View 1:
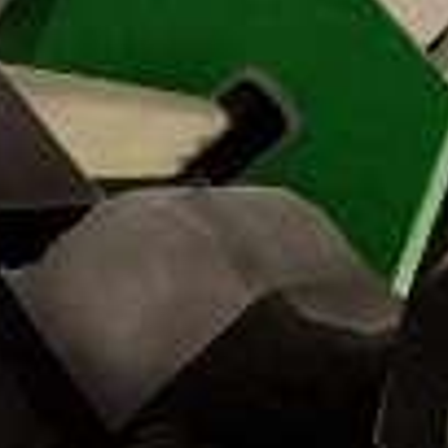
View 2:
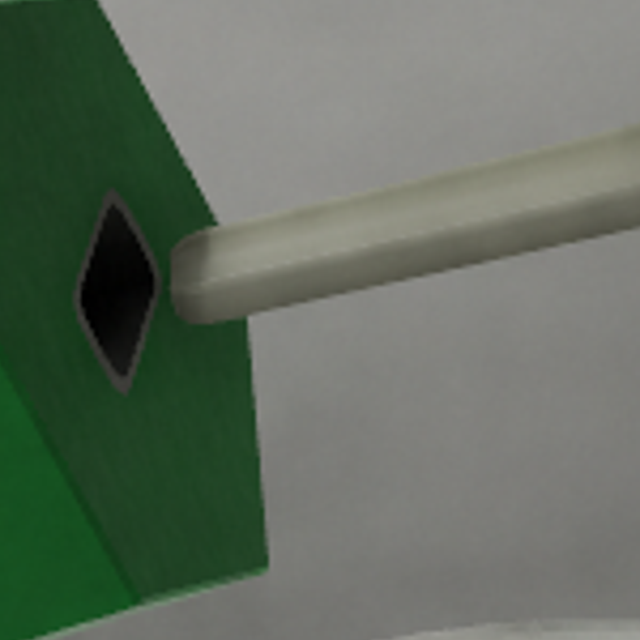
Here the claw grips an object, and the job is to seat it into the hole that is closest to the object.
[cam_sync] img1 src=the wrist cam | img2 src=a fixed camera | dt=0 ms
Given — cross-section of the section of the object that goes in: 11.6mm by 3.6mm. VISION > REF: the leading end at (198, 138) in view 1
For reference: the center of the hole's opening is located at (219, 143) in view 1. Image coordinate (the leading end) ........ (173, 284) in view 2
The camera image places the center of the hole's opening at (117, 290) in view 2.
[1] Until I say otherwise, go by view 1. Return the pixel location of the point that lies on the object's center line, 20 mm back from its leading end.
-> (100, 131)
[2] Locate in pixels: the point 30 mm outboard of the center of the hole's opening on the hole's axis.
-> (145, 142)
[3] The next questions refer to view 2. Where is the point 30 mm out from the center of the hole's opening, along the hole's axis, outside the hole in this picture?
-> (460, 178)
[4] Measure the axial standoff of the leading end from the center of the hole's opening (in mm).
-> 4.1 mm
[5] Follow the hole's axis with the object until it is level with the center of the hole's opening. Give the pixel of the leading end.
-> (127, 299)
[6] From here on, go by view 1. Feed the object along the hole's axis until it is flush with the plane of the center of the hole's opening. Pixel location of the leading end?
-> (207, 139)
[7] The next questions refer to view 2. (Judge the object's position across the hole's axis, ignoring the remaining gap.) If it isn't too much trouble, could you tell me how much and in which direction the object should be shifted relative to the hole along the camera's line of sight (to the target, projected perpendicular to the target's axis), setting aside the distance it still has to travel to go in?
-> 1.3 mm toward the camera
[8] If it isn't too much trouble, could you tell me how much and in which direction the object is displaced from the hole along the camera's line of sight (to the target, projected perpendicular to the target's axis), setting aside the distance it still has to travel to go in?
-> 1.3 mm away from the camera
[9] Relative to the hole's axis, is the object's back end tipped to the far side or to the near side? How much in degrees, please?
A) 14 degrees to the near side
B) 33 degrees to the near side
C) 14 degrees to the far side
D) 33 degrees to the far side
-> C
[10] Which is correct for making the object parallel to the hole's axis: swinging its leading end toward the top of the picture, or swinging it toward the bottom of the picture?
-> Down
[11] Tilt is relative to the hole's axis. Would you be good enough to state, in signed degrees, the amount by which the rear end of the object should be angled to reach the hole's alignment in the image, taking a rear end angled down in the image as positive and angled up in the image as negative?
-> -5°
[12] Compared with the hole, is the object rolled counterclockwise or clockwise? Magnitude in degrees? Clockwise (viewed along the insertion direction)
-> 0 degrees
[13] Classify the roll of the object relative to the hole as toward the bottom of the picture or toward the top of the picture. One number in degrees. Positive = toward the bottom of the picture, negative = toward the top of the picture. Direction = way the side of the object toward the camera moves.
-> 0
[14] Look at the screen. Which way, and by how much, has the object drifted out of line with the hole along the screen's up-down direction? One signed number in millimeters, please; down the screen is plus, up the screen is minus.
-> +0.9 mm
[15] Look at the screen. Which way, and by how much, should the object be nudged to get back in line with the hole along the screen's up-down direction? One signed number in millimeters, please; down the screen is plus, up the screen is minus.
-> -0.9 mm
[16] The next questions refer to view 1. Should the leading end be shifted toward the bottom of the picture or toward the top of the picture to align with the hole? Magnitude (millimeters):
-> Down, 0.6 mm
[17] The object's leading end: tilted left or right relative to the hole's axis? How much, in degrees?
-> Right, 15 degrees
